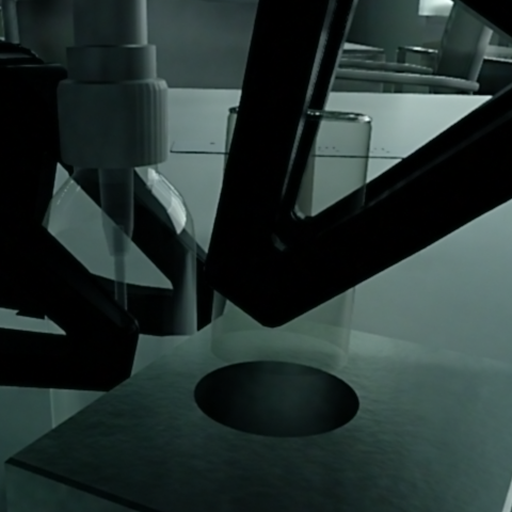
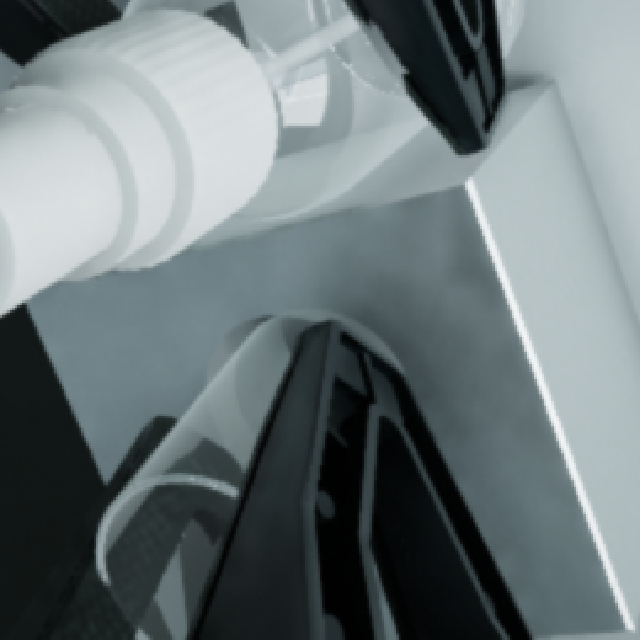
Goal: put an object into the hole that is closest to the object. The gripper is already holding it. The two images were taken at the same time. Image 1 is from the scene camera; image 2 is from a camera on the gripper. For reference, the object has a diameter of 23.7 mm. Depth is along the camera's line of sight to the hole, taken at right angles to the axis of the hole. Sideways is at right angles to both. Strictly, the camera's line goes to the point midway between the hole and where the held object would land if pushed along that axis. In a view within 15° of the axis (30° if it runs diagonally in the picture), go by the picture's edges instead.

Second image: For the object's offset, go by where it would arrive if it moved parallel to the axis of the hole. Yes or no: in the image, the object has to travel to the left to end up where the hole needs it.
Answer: Yes

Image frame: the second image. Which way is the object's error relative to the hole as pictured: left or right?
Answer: Right

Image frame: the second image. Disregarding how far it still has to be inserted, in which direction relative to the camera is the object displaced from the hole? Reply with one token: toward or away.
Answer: toward

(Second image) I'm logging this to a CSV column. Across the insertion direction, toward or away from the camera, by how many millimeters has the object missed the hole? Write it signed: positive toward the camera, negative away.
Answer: 7.7

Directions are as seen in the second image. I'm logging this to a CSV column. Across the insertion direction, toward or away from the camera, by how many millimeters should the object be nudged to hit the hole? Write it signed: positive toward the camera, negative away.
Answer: -7.7

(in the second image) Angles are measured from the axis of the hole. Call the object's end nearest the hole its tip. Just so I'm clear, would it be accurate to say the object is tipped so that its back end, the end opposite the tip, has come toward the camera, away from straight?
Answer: Yes

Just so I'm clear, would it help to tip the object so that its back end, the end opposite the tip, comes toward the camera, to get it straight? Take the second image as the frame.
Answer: No

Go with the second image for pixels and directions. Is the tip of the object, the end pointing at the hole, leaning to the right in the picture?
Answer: No
